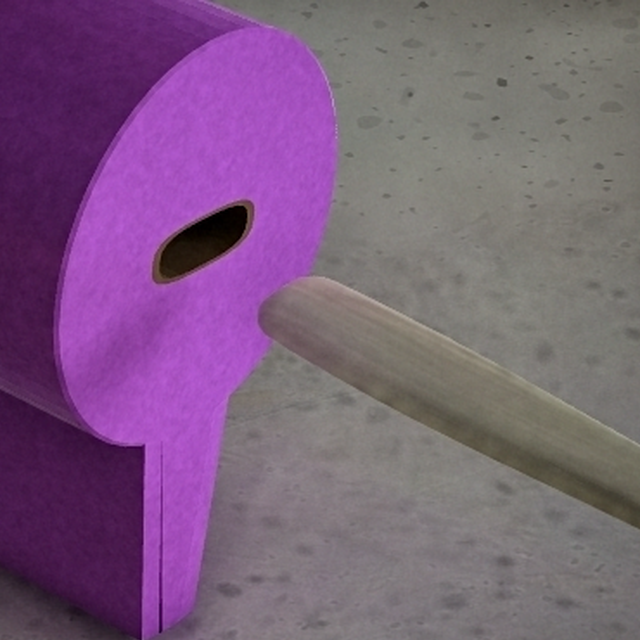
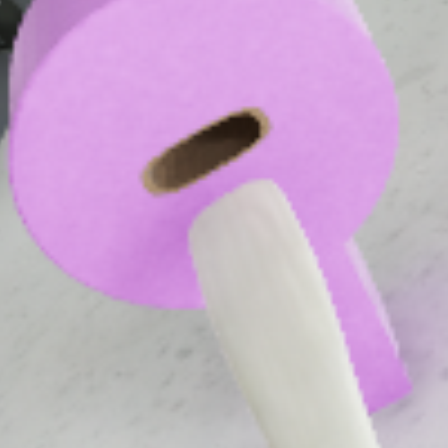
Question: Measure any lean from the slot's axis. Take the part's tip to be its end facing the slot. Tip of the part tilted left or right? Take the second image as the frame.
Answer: Left
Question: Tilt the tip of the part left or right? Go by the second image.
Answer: Right
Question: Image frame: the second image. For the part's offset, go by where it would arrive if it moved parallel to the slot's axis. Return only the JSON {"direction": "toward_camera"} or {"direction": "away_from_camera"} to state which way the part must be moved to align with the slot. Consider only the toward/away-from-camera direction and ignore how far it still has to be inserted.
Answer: {"direction": "toward_camera"}
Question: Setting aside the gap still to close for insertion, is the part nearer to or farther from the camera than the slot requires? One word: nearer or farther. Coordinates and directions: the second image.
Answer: farther
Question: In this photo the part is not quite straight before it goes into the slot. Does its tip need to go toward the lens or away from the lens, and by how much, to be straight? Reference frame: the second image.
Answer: Away from the lens, 5°
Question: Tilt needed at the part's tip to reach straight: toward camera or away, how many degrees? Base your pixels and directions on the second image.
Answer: Away, 5°
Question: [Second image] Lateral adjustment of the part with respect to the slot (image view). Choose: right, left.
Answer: Left
